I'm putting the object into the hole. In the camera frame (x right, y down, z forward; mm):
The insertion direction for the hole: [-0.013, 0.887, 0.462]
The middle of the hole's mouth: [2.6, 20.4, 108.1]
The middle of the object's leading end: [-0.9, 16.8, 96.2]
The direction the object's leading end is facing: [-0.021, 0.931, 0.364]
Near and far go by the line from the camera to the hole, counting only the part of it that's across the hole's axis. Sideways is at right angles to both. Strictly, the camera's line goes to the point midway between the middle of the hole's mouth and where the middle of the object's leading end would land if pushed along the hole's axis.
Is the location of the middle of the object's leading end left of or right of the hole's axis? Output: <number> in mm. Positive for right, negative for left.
-3.4
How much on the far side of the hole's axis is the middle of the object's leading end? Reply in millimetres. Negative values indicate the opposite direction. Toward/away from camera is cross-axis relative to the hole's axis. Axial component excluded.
-8.9
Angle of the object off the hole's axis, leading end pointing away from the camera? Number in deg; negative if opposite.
-6.1
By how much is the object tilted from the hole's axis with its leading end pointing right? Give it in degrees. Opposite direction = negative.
-0.4
